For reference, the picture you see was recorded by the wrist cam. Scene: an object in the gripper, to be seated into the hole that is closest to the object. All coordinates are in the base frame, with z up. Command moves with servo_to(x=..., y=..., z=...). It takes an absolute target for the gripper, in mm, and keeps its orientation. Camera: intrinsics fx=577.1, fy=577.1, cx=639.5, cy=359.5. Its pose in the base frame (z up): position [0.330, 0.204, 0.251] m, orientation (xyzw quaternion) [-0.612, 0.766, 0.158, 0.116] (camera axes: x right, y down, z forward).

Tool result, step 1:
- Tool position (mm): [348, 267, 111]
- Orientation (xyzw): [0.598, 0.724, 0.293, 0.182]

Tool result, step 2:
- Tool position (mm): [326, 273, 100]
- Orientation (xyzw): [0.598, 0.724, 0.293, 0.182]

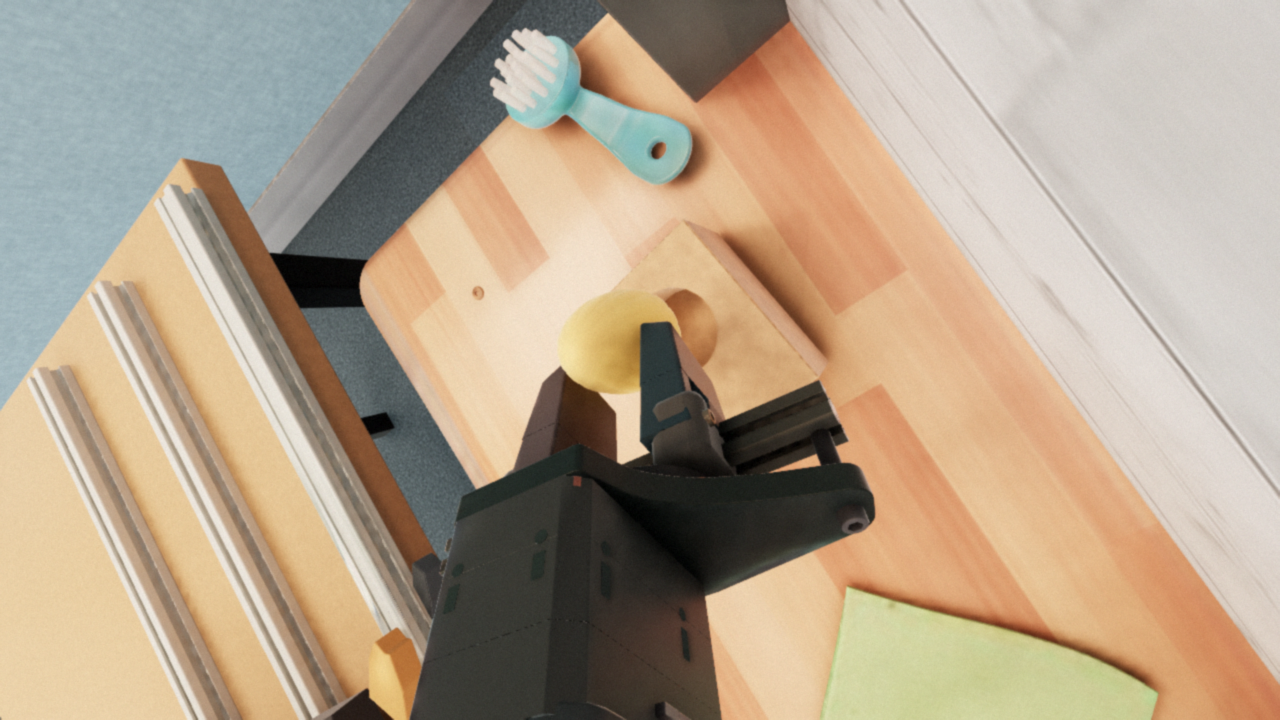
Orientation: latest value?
[0.598, 0.724, 0.293, 0.182]
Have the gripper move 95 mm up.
servo_to(x=326, y=273, z=195)
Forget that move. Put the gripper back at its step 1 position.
servo_to(x=348, y=267, z=111)
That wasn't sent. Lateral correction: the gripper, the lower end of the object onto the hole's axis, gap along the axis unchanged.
servo_to(x=326, y=270, z=100)
